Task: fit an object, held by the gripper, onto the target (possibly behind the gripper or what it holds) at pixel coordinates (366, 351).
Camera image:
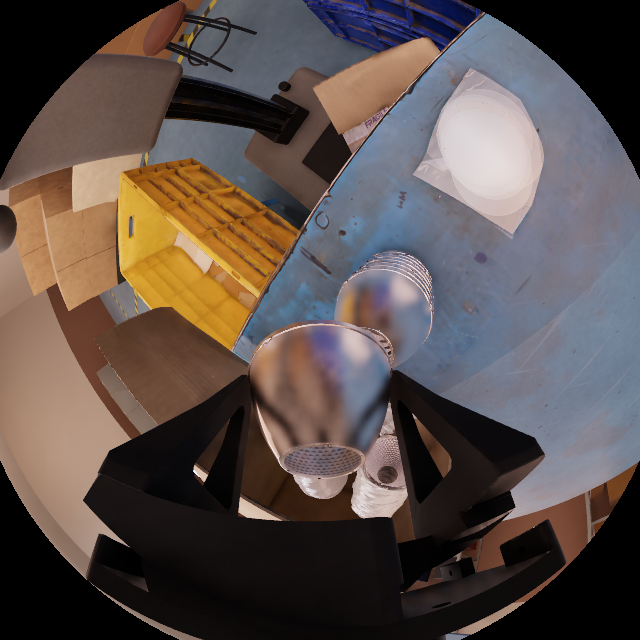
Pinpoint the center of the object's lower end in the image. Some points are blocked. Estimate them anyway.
(320, 381)

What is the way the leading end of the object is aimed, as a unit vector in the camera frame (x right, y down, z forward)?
[-0.02, -0.51, 0.86]

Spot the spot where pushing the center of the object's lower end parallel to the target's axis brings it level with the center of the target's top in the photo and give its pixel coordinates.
(340, 349)

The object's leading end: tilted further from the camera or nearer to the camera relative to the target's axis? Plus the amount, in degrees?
10 degrees further

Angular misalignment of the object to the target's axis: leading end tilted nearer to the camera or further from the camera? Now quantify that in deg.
10 degrees further

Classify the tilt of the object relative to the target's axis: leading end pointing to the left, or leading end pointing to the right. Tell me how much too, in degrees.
25 degrees left

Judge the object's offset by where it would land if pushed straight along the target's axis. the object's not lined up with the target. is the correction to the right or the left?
to the right

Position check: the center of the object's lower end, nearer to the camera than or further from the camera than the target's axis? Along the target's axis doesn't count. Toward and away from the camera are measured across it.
Further

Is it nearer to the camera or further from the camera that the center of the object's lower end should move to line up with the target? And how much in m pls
0.0075 m nearer

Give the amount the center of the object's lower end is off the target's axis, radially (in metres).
0.0153
